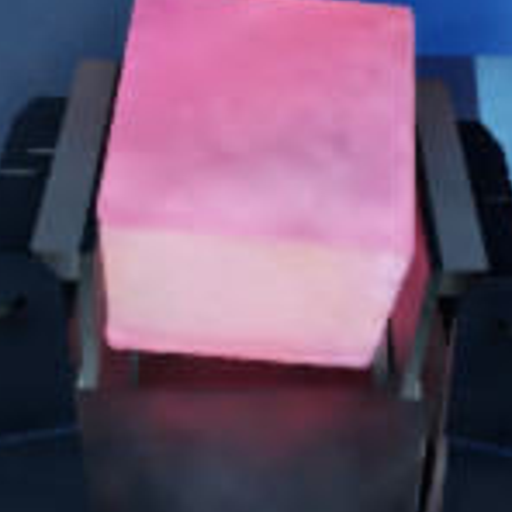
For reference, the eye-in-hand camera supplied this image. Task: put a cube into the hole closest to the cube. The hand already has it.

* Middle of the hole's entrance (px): (261, 261)
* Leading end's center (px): (249, 240)
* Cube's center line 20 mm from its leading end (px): (259, 170)
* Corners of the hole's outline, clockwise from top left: (145, 145), (378, 150), (388, 387), (129, 387)
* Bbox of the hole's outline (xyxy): [129, 145, 388, 387]
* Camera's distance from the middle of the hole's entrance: 17.1 cm
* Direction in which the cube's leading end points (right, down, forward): [-0.12, 0.59, 0.80]
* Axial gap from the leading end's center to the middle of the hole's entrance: 8.5 mm
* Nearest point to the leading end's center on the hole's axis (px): (264, 243)
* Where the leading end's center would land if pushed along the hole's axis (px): (247, 258)
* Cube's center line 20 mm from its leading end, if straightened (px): (255, 190)

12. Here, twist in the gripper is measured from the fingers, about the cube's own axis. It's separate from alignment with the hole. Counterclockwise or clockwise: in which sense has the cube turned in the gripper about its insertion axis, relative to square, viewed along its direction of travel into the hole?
Clockwise

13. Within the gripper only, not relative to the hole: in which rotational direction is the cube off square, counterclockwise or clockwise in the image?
Clockwise

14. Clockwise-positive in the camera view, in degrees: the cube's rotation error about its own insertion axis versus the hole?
4.1°

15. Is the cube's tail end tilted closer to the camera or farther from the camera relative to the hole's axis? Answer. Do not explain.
Farther

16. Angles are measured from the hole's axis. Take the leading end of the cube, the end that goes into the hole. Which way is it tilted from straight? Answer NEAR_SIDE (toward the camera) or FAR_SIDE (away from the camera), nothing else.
NEAR_SIDE

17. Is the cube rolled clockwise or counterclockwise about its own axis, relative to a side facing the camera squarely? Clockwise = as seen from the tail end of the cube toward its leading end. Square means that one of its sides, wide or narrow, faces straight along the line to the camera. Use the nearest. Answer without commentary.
Counterclockwise
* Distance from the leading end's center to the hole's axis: 2.2 mm
